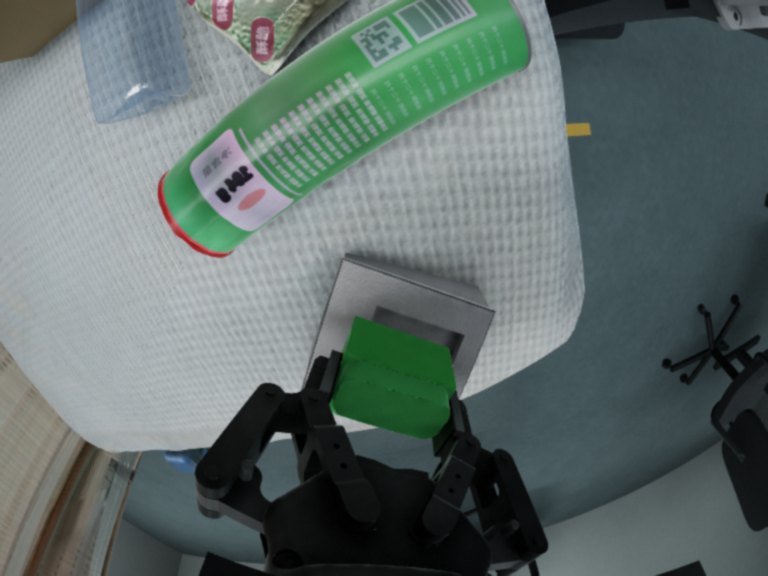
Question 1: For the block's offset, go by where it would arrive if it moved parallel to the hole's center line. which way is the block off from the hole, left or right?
left

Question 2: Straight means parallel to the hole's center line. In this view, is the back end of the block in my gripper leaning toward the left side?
Yes

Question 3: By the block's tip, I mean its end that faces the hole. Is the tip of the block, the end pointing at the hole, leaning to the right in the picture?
Yes

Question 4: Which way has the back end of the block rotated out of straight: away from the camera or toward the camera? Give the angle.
Away from the camera, 16°

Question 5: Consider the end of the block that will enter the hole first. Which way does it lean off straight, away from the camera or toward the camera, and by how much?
Toward the camera, 16°

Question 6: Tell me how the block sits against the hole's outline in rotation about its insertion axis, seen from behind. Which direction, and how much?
Clockwise, 2 degrees

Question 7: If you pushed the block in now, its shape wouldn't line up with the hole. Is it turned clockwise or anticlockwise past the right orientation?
It's turned clockwise past it.

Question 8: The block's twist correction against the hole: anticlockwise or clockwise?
The twist correction is anticlockwise.
